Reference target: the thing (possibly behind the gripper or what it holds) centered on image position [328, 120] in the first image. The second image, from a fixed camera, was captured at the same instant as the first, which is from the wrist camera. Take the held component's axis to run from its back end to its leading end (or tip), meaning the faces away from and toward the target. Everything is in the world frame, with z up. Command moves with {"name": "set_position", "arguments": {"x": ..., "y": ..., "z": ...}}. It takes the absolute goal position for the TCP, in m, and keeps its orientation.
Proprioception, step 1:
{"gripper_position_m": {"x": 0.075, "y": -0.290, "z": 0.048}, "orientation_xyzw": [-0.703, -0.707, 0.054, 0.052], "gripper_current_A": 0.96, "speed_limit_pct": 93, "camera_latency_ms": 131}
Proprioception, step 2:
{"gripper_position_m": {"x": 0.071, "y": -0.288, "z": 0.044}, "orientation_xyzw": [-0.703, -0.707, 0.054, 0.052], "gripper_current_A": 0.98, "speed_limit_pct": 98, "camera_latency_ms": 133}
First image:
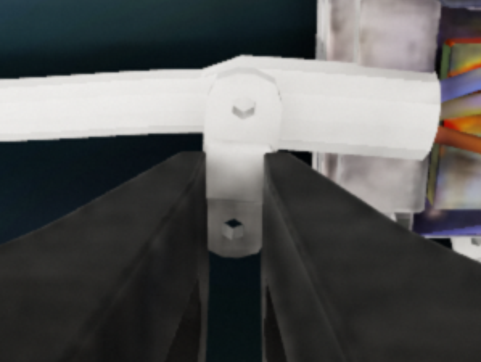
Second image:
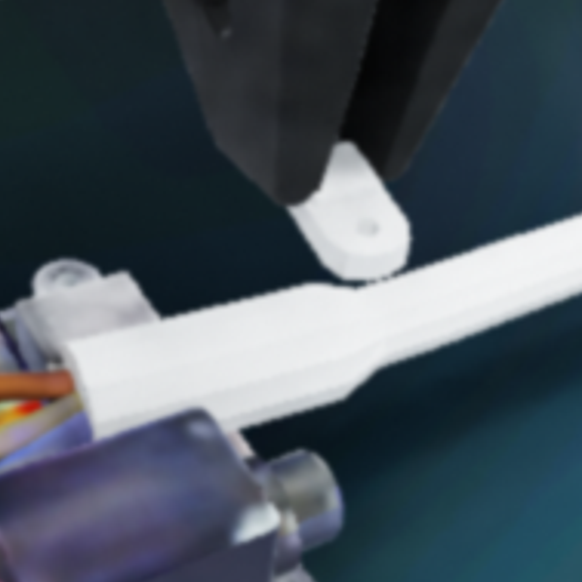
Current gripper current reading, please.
0.98 A
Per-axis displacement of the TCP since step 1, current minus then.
{"x": -0.004, "y": 0.002, "z": -0.004}
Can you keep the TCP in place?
{"name": "set_position", "arguments": {"x": 0.071, "y": -0.288, "z": 0.044}}
